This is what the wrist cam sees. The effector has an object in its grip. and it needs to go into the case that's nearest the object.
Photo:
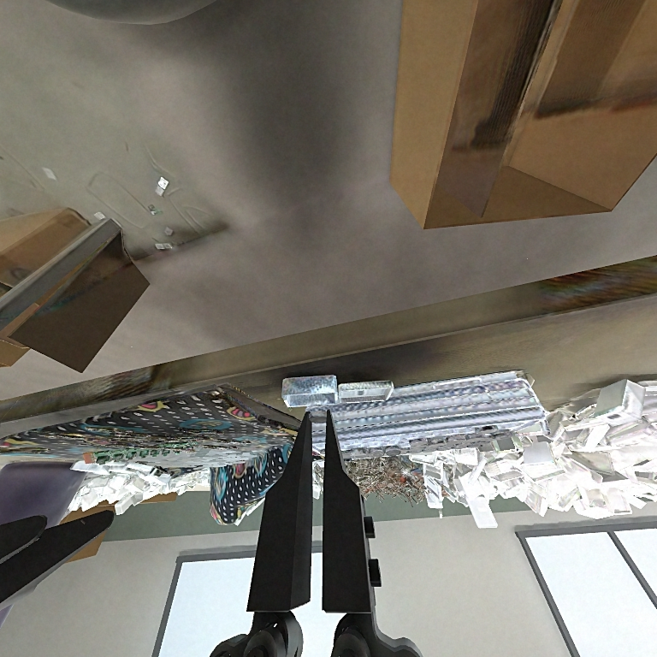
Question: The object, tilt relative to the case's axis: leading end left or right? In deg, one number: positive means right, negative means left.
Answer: 0.7
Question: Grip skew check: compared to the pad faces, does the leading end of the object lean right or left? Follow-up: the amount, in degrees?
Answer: Unclear from this view: somewhere between 9.0 deg left and 31.0 deg right. A closer look or another angle would help.
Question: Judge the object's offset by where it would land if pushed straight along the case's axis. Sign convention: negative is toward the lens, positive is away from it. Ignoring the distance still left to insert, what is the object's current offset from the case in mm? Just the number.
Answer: 4.0
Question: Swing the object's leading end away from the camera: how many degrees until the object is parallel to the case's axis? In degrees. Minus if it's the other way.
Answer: -1.8
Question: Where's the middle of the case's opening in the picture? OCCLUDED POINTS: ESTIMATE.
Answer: (311, 399)
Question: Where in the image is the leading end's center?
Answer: (319, 413)
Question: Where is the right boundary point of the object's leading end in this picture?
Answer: (330, 413)
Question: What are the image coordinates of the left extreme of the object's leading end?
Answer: (308, 414)
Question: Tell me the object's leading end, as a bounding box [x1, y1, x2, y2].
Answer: [308, 409, 330, 417]
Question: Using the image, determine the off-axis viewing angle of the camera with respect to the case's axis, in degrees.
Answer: 70.2 deg
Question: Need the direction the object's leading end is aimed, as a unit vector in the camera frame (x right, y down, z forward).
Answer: [-0.05, -0.76, 0.65]
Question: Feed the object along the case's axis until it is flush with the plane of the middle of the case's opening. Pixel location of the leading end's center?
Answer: (319, 402)
